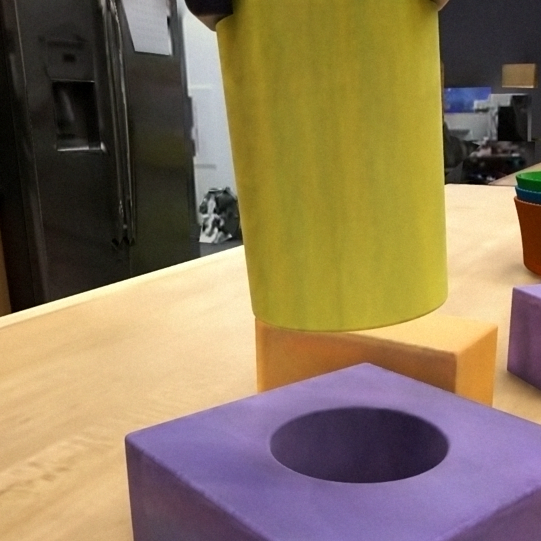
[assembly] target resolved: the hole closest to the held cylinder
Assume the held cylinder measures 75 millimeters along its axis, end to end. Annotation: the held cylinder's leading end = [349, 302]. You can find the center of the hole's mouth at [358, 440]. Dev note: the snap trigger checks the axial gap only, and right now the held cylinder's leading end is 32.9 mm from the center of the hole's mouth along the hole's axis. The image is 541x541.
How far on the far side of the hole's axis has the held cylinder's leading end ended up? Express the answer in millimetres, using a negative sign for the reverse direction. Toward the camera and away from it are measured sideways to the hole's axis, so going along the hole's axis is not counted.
-6.8
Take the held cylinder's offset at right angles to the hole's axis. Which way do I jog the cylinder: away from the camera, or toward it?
away
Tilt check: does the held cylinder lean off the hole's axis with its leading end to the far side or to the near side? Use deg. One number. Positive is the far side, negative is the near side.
2
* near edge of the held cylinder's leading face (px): [348, 333]
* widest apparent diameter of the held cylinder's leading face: 197 px
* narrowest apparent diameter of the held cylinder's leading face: 55 px
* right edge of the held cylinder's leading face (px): [448, 294]
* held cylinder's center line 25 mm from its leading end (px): [339, 172]
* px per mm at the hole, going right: 4.6
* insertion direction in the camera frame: [0.00, 0.95, 0.31]
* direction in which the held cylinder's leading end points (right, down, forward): [0.09, 0.94, 0.33]
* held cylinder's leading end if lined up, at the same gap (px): [360, 293]
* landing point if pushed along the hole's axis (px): [348, 453]
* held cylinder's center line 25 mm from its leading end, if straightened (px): [351, 171]
